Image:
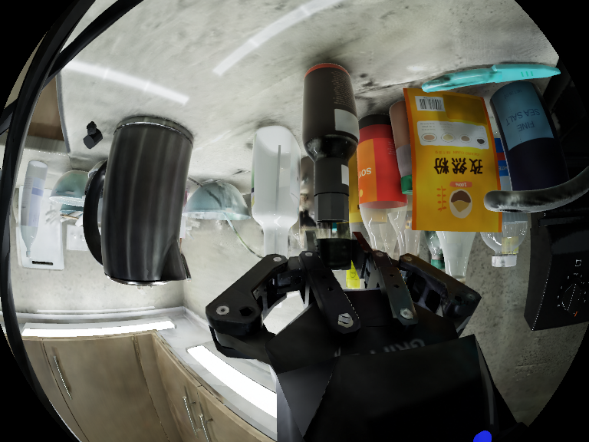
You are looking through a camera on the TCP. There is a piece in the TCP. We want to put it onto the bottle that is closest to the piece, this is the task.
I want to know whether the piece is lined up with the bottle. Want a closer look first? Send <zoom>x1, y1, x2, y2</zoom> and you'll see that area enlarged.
<zoom>280, 190, 380, 290</zoom>
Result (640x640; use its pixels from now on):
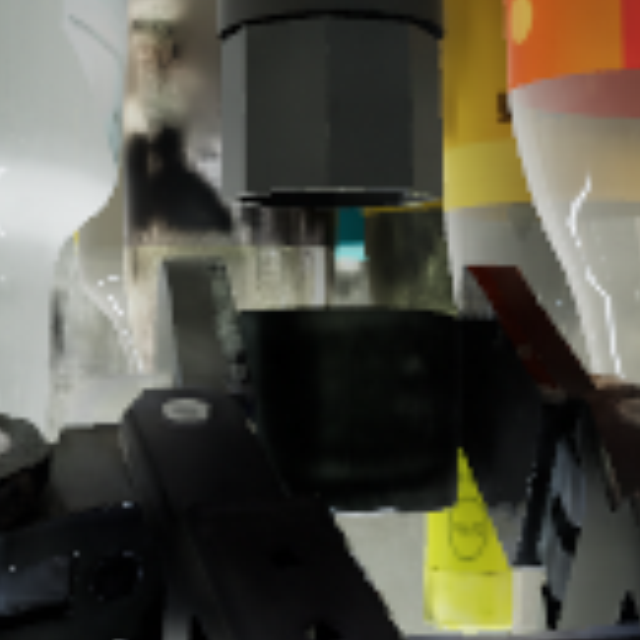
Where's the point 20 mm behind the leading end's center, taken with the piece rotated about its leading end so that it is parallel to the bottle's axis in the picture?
(329, 475)
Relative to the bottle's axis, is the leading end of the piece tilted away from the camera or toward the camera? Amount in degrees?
away, 5 degrees
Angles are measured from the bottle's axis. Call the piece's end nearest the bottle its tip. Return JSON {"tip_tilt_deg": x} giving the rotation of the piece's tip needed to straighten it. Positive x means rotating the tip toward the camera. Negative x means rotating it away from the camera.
{"tip_tilt_deg": 5}
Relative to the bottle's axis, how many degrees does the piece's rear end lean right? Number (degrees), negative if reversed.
+1
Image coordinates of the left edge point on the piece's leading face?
(198, 320)
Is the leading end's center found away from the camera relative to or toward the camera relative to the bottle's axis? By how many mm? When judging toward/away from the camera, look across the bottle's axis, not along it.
Can't tell exactly from this view: somewhere between 21.0 mm toward and 7.0 mm away. A closer look or another angle would help.
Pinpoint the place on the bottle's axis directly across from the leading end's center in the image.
(332, 319)
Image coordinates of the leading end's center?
(330, 319)
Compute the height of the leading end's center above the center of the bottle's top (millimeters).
15.3 mm
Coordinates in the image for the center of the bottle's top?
(332, 199)
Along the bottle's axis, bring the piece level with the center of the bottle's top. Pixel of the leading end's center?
(330, 199)
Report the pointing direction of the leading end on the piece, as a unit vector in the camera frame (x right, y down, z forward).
[0.01, -0.98, 0.18]
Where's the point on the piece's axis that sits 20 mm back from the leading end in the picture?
(330, 476)
